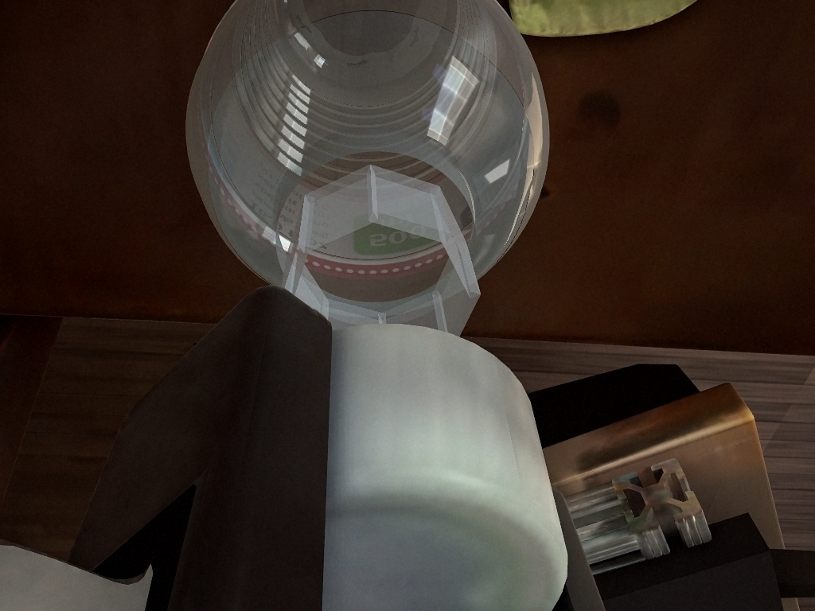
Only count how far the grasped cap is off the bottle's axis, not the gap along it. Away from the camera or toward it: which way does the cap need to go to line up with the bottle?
toward
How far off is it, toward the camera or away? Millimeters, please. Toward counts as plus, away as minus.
-2.7 mm
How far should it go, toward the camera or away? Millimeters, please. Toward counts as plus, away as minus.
+2.7 mm
